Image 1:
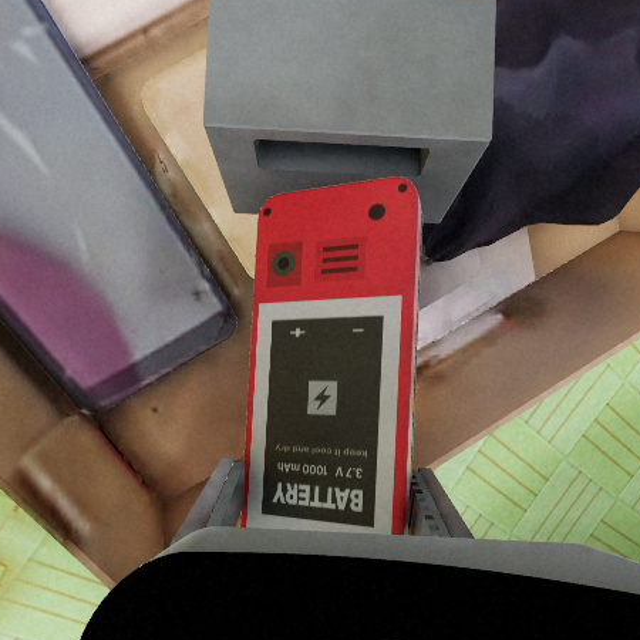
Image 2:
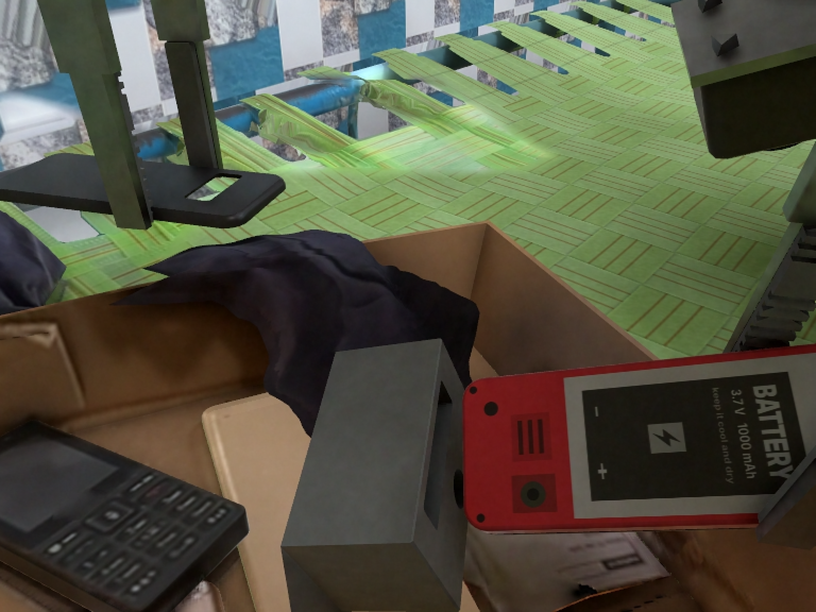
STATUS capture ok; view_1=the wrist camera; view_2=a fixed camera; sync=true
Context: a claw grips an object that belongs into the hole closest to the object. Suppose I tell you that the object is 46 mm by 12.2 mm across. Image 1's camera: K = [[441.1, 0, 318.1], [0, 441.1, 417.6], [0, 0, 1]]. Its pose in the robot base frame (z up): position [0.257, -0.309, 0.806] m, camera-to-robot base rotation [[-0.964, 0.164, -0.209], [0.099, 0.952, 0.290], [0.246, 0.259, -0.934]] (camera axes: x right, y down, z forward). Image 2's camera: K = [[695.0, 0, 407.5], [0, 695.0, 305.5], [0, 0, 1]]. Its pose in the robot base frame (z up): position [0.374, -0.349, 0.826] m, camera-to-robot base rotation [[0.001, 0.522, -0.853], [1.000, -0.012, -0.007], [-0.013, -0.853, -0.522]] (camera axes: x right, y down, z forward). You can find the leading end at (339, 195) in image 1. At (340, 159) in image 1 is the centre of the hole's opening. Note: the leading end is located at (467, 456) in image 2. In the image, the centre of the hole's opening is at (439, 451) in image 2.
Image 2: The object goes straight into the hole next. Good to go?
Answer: No. Turn the object 20.7° clockwise, as seen from its rear end. Shift the object 2 mm up in the image and 4 mm toward the camera. Then guide it straight in.
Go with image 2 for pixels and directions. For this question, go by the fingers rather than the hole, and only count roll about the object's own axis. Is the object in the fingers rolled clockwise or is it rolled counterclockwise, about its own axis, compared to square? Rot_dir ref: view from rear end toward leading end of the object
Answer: Counterclockwise
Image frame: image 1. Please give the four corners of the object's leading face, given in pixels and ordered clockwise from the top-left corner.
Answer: (266, 193), (408, 172), (414, 197), (283, 214)
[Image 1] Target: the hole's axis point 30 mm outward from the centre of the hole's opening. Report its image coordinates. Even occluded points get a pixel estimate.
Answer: (336, 266)
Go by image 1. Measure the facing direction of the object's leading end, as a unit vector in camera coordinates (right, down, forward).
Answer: [0.05, -1.00, 0.04]
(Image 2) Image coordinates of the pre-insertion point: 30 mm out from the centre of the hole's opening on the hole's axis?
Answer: (535, 443)
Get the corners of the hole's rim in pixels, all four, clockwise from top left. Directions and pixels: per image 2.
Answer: (441, 378), (452, 402), (437, 531), (423, 509)
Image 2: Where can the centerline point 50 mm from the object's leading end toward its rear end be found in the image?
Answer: (636, 445)
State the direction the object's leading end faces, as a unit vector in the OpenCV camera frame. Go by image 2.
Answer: [-0.93, 0.14, 0.34]
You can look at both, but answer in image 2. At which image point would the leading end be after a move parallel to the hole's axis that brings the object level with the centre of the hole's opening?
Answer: (443, 457)
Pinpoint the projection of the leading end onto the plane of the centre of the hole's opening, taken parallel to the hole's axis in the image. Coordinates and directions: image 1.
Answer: (340, 168)
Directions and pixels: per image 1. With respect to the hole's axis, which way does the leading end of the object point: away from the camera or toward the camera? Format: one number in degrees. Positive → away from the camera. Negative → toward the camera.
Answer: 0.3
